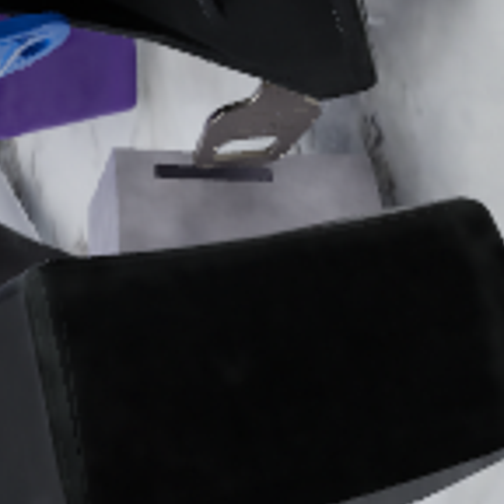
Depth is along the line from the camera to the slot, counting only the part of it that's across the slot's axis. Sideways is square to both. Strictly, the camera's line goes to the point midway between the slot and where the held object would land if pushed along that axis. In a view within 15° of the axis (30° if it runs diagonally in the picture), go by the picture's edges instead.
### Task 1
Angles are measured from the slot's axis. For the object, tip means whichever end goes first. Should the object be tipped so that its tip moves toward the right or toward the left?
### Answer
Its tip should move toward the right.

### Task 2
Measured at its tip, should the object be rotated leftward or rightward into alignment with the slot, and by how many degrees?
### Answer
Rightward, 5°

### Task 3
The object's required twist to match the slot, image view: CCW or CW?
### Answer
CW

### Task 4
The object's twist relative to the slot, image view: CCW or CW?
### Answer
CCW

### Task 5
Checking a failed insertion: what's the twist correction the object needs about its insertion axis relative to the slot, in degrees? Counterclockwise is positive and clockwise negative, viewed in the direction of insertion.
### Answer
-11°

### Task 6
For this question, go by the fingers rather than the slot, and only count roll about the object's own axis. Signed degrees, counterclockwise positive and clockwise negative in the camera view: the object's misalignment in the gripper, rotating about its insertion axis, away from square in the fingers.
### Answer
20°

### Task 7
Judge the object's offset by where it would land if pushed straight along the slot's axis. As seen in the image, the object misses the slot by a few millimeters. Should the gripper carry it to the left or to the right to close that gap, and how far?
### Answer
To the left, 2.8 mm

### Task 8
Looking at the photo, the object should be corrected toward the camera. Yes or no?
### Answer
Yes

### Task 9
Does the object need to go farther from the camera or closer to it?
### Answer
Closer to the camera, by 2.7 mm.
